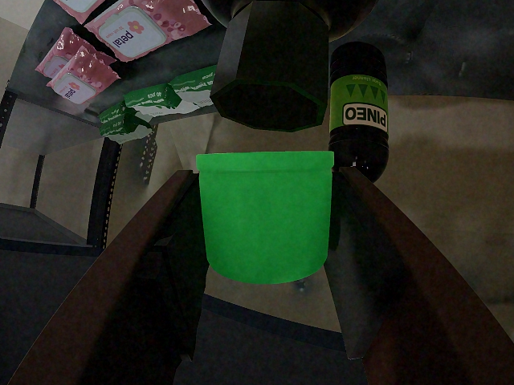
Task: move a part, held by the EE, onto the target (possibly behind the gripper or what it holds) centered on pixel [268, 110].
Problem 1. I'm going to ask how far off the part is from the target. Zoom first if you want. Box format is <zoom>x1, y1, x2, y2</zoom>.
<zoom>150, 20, 430, 300</zoom>
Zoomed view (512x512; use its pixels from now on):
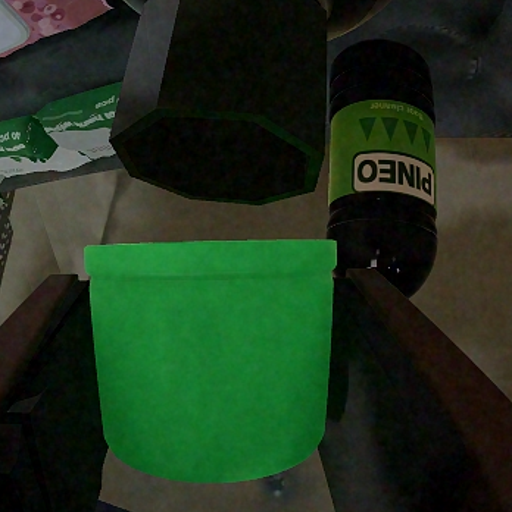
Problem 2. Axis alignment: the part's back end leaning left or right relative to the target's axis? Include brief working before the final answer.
Leading end at (210, 241)
20 mm back along its center line: (213, 398)
If it were straight, that would be at (188, 406)
The difference has a component of 25.4 px right
At about 8.19 px/mm, that's 25.4 / 8.19 = 3.1 mm
Its back end leans asin(3.1 / 20) = 9° that way, so its leading end points left
=> right
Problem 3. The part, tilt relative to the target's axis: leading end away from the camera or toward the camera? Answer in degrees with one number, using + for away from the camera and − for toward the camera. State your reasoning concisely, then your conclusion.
If it were straight, the part would be seen about 74° from end-on
It's seen about 90° from end-on
Its back end leans 90 - 74 = 16° away from the camera, so its leading end points toward the camera
=> -16
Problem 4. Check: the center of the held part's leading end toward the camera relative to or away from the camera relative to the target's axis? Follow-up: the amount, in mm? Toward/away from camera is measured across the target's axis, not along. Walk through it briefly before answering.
Leading end at (210, 241), target at (216, 166)
Gap along the axis ≈ 7.3 mm
Pushed straight on, it lands at (217, 185)
Its miss has a component of 19.3 px away from the camera
Scale that way ≈ 3.34 px/mm
Offset = 19.3 / 3.34 = 5.8 mm
=> away, 5.8 mm
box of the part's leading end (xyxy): [84, 239, 336, 245]
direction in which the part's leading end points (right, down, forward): [-0.03, -0.99, -0.16]
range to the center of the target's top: 5.5 cm
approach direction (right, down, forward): [0.13, -0.98, 0.12]
